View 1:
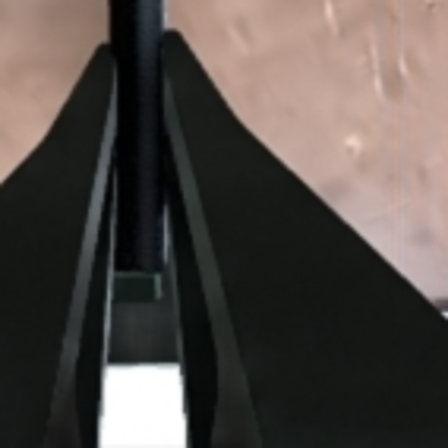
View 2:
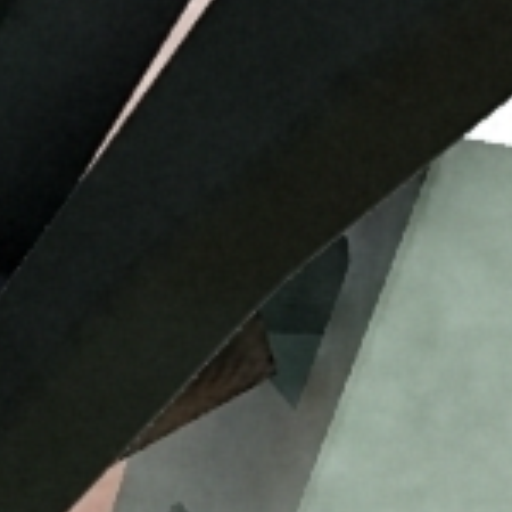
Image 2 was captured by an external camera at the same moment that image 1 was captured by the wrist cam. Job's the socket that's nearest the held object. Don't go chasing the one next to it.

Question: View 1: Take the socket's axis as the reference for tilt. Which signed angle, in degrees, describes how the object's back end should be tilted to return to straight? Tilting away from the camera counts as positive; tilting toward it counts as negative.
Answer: -34.9°
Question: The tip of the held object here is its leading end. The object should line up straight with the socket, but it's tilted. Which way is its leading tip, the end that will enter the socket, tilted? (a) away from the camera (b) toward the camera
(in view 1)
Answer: b
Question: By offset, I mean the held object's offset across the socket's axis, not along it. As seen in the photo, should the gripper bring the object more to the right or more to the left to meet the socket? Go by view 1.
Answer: It should bring it more to the left.
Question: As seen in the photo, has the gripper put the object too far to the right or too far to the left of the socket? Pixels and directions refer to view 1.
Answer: It has put it too far to the right.
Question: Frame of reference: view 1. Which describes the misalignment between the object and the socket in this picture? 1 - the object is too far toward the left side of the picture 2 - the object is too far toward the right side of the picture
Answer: 2
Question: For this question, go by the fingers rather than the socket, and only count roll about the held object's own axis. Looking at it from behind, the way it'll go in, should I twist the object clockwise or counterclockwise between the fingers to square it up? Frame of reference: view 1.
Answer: counterclockwise
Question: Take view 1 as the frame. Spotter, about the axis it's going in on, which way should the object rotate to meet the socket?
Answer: Counterclockwise
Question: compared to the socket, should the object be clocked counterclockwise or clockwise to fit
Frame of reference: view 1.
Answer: counterclockwise
